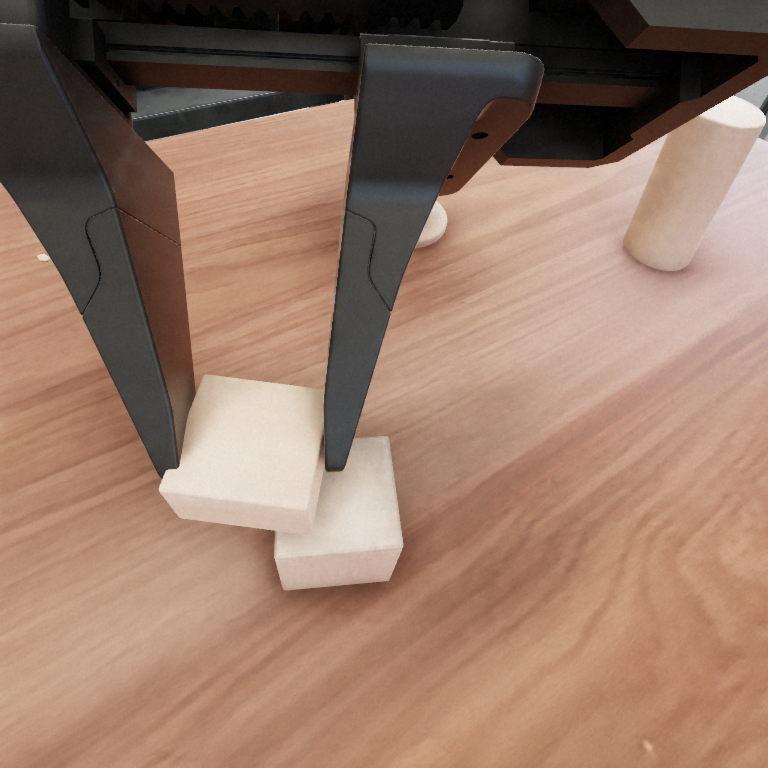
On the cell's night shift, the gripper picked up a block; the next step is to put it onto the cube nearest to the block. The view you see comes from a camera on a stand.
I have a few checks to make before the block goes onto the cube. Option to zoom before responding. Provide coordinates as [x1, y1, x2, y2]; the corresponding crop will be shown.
[40, 270, 510, 740]
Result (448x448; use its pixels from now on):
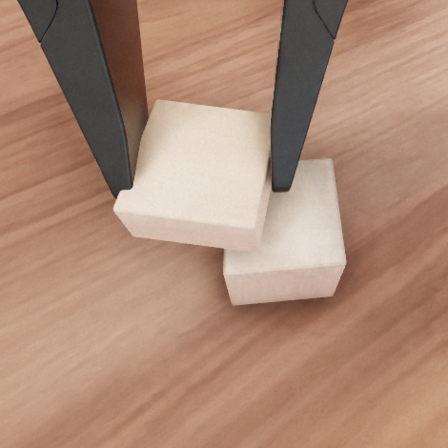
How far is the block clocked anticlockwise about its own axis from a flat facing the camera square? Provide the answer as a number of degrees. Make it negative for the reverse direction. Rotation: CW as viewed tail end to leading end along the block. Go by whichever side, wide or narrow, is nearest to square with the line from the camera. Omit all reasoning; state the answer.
-28
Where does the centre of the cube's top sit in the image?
(282, 210)
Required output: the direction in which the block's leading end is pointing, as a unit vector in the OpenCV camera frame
[-0.08, 0.58, 0.81]
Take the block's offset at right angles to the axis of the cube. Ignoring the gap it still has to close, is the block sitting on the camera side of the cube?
No
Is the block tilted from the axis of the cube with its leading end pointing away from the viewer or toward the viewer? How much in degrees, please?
1° away
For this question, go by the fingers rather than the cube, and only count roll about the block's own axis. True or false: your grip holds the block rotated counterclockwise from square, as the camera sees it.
False
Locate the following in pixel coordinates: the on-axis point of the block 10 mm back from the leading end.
(205, 169)
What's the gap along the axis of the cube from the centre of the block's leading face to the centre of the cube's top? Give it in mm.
3.8 mm
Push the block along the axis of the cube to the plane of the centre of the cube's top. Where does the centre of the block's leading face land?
(212, 195)
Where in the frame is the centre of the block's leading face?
(210, 188)
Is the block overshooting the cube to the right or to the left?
left
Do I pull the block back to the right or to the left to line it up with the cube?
right
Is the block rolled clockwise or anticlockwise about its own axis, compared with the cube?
Clockwise
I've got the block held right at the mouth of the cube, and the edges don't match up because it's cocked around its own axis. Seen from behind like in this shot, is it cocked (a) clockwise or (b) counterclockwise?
a
